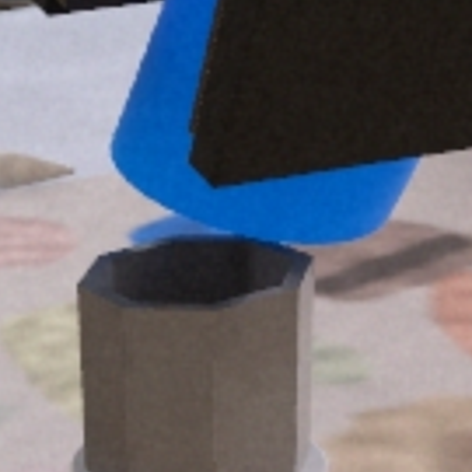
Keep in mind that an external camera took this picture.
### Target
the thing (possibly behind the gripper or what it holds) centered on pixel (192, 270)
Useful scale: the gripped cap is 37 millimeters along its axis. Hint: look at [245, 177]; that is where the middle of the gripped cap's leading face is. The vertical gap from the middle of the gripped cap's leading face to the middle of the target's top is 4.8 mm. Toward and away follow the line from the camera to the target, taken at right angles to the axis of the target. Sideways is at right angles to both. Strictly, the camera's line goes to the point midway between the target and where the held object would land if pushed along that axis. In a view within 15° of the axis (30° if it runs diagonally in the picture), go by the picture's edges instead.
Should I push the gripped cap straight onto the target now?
No. Tilt the gripped cap's back end 20° left and 7° away from the camera, pivoting on its bottom. Shift the gripped cap 4 mm left and 11 mm toward the camera. Then guide it straight on.
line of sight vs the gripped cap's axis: 66°
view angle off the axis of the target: 68°
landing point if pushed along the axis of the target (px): [244, 226]
